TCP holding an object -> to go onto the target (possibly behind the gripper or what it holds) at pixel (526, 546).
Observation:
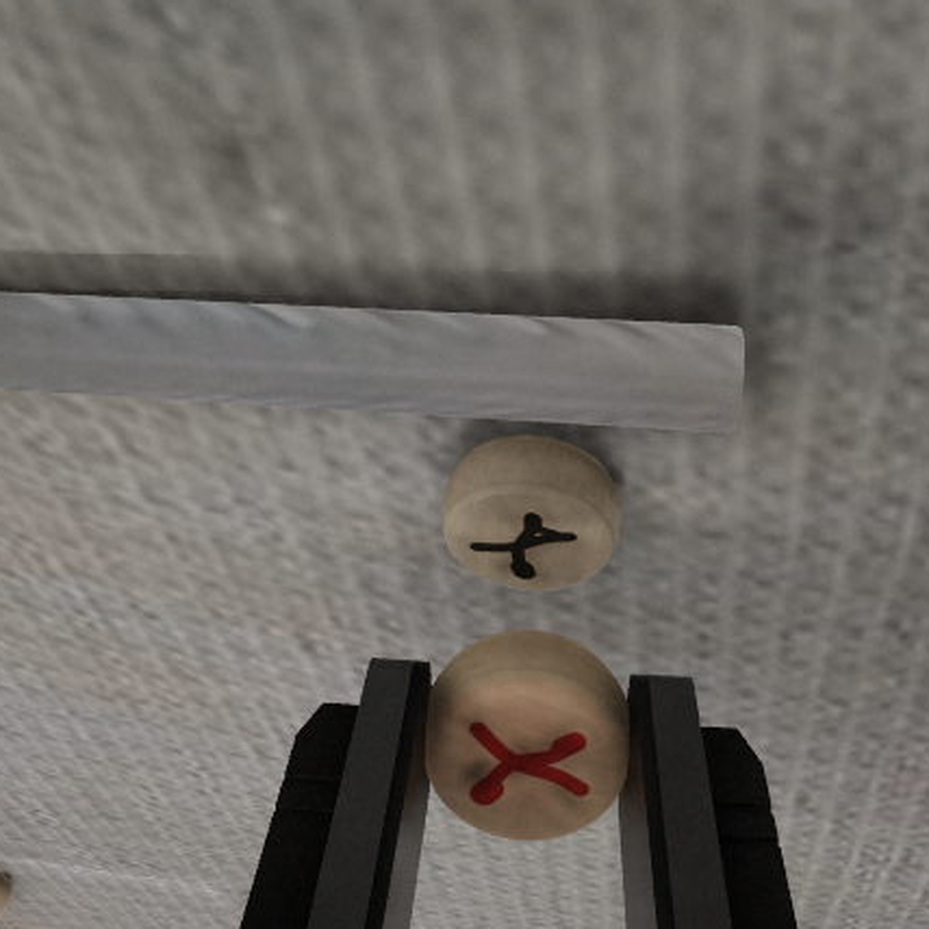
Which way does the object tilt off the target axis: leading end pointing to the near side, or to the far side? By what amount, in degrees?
far side, 27 degrees
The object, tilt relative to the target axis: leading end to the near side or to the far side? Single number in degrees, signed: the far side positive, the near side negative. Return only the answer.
27
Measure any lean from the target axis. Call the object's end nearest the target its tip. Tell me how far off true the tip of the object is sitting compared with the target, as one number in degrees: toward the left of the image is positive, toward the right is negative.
2°
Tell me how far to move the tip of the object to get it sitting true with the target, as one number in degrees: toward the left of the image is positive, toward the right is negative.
-2°
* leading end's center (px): (527, 707)
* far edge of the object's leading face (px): (519, 785)
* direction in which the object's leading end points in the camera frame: [0.07, -0.36, 0.93]
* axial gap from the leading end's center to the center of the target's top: 24 mm
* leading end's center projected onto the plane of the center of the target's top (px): (546, 549)
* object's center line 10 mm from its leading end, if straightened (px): (518, 783)
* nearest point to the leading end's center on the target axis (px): (505, 704)
